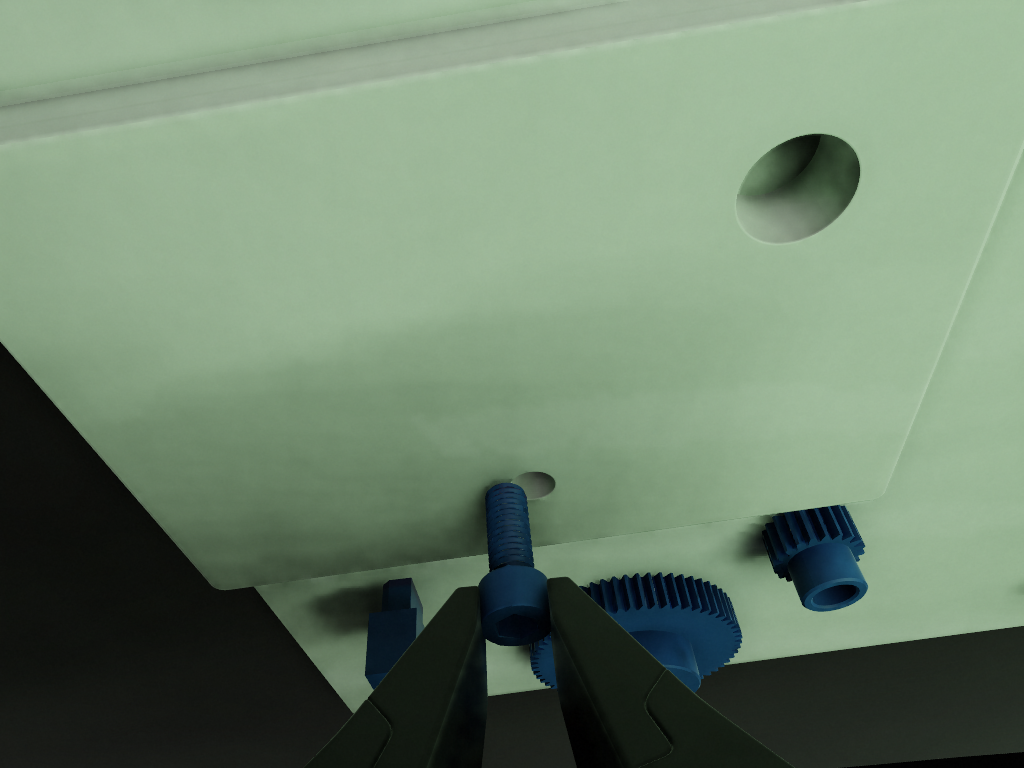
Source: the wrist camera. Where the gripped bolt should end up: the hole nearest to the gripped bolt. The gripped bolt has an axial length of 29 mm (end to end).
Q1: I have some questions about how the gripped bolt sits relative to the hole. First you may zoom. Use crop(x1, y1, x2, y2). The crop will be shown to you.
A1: crop(390, 450, 620, 680)
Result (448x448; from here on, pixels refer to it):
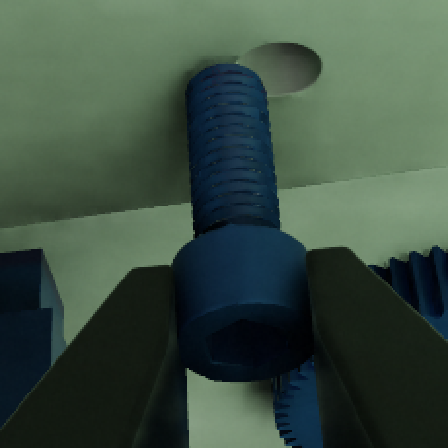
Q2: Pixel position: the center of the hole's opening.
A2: (277, 71)
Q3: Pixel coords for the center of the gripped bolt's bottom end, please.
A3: (225, 90)
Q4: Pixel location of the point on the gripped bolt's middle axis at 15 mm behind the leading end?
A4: (236, 213)
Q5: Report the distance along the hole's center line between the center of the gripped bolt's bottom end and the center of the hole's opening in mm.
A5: 2.0 mm
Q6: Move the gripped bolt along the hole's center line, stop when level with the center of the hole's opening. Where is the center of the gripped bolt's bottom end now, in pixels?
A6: (224, 74)
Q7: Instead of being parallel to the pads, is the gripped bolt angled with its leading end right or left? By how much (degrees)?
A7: 1 deg left
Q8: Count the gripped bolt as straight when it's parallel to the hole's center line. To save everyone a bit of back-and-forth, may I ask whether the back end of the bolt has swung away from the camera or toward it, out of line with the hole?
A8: Toward
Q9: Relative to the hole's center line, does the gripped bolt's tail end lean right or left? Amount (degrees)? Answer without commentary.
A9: 0 deg
